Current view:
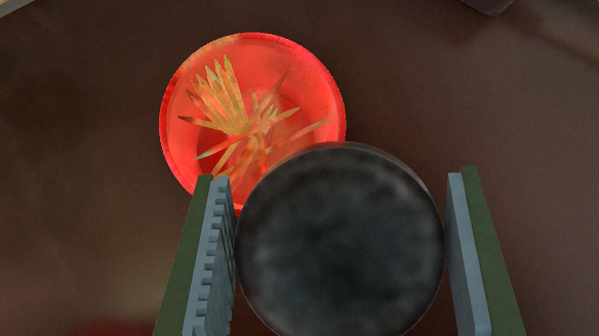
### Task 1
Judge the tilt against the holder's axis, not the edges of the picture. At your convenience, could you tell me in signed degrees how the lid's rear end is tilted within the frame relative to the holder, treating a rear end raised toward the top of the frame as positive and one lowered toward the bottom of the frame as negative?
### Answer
-13.7°
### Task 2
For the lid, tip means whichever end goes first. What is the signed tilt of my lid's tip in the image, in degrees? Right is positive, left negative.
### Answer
6.2°
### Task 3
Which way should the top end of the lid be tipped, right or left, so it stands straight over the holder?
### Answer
It should be tipped right.
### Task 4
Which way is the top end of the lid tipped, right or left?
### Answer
It's tipped left.
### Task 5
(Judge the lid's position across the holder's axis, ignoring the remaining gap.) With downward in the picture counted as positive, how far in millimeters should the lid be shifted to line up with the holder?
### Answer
-31.6 mm
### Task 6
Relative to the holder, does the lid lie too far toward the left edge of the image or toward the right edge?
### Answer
It lies too far toward the right edge.
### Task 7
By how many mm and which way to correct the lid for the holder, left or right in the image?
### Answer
22.6 mm left
